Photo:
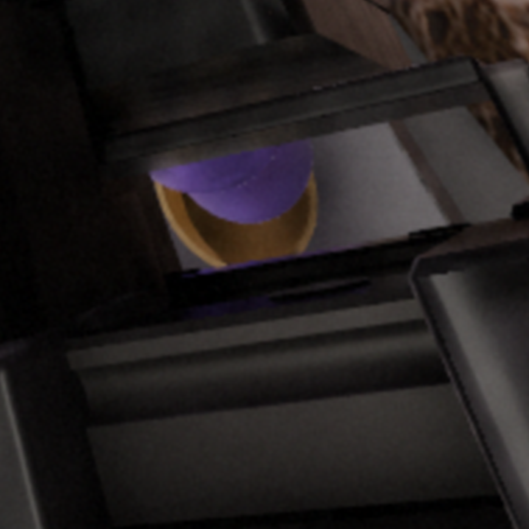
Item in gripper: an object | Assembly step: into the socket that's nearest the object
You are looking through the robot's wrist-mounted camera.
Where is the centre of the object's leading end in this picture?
(240, 146)
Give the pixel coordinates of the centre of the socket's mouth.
(232, 181)
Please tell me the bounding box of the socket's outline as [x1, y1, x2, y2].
[159, 101, 310, 268]
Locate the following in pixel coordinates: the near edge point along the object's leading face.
(312, 181)
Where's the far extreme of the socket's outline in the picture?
(163, 143)
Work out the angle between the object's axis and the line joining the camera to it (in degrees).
27.5 deg
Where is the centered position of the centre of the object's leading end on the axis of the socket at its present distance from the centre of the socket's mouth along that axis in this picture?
(203, 167)
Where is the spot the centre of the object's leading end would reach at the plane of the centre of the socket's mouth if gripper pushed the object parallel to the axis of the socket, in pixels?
(267, 162)
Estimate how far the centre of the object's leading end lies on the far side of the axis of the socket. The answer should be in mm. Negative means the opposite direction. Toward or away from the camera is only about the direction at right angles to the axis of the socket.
-4.7
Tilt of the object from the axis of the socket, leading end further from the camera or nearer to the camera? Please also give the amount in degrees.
nearer, 7.8 deg
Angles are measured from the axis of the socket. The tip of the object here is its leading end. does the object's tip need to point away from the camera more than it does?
yes
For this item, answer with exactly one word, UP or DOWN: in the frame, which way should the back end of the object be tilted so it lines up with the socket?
DOWN
